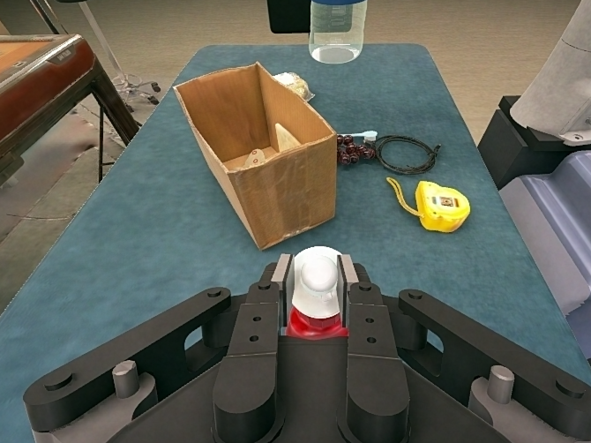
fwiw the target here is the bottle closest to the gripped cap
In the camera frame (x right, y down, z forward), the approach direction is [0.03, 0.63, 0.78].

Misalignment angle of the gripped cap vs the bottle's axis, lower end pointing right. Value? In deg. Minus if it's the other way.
0

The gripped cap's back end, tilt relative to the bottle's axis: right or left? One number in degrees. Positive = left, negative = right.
0
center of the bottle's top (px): (320, 296)
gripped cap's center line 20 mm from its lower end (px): (319, 277)
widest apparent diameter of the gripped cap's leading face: 66 px
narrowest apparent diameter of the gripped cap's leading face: 65 px
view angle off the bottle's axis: 24 degrees
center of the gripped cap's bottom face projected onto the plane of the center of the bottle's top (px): (320, 301)

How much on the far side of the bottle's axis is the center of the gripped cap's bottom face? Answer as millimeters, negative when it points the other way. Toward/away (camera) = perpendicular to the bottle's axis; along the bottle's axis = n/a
-4.0

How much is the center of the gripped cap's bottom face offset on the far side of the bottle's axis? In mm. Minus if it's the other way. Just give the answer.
-4.0

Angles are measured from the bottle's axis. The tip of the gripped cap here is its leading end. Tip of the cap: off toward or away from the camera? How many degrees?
Away, 16°

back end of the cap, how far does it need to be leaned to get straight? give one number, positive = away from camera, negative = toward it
+16°
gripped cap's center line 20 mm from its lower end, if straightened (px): (319, 268)
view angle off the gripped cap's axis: 10 degrees
